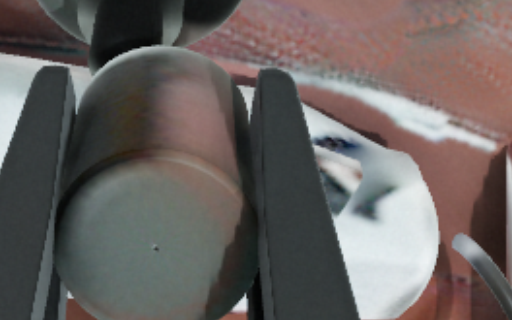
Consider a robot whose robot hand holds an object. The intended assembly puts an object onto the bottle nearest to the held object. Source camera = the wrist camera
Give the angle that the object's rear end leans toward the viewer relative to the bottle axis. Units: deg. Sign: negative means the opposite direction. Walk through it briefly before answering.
If it were straight, the object would be seen about 34° from end-on
It's seen about 25° from end-on
Its rear end leans 34 - 25 = 9° toward the viewer, so its leading end points away from the viewer
=> 9

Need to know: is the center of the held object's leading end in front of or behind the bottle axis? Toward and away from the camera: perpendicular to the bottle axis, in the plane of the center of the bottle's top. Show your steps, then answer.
Leading end at [162, 123], bottle at [124, 63]
Gap along the axis ≈ 5.5 mm
Pushed straight on, it lands at [164, 99]
Its miss has a component of 32.2 px away from the viewer
Scale that way ≈ 6.87 px/mm
Offset = 32.2 / 6.87 = 4.7 mm
=> Behind

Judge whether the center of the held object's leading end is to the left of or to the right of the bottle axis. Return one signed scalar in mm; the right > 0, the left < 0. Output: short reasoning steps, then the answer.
Leading end at [162, 123], bottle at [124, 63]
Gap along the axis ≈ 5.5 mm
Pushed straight on, it lands at [164, 99]
Its miss has a component of 42.9 px to the right
Scale that way ≈ 8.08 px/mm
Offset = 42.9 / 8.08 = 5.3 mm
=> 5.3

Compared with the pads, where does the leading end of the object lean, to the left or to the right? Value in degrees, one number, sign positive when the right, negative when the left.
0
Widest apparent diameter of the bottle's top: 73 px
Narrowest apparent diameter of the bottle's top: 62 px
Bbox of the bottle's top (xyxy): [87, 31, 160, 93]
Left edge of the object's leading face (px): [77, 115]
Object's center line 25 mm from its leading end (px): [156, 231]
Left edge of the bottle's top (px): [87, 59]
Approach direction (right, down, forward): [0.08, -0.44, 0.90]
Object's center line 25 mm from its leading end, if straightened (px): [154, 263]
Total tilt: 9°
